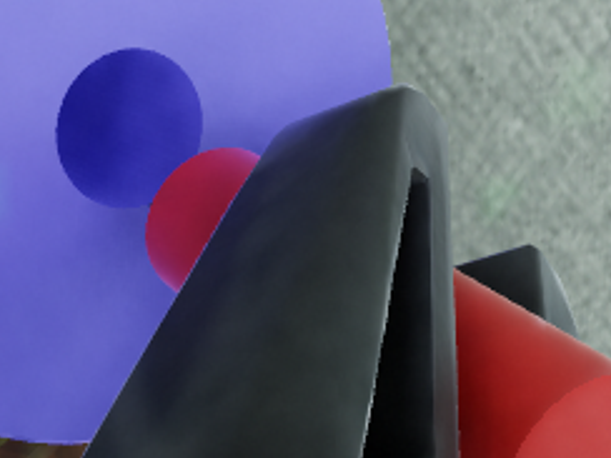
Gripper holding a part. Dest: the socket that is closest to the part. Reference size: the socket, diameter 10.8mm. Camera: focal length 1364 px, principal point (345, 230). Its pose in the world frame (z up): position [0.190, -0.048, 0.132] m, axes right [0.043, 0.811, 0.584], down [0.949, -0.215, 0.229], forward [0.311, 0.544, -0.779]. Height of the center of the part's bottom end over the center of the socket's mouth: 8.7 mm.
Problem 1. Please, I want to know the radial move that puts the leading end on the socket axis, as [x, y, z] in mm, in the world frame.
[-4.7, -1.0, 0.0]
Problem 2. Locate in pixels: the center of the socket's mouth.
(131, 129)
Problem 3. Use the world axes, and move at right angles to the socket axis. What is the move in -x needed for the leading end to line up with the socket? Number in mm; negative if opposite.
5
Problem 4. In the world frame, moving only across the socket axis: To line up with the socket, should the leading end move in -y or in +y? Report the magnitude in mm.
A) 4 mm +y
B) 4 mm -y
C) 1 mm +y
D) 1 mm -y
D
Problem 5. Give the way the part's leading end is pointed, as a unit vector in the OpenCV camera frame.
[-0.54, -0.32, 0.78]
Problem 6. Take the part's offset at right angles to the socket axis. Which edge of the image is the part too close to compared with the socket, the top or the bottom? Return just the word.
bottom
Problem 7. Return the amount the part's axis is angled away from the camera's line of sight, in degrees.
34.0
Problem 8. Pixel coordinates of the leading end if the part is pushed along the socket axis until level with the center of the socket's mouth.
(151, 193)
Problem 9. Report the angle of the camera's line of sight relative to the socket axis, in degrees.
29.0
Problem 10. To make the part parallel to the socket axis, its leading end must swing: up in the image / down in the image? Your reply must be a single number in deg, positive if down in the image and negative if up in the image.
6.1
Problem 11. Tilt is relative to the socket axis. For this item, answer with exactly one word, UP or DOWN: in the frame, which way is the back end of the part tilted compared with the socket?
DOWN
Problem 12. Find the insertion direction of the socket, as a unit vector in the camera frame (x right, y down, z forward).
[-0.58, -0.23, 0.78]
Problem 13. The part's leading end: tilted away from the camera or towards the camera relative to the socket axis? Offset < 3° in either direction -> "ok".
ok
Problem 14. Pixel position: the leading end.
(215, 222)
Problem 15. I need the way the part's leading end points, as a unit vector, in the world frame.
[-0.09, 0.06, -0.99]
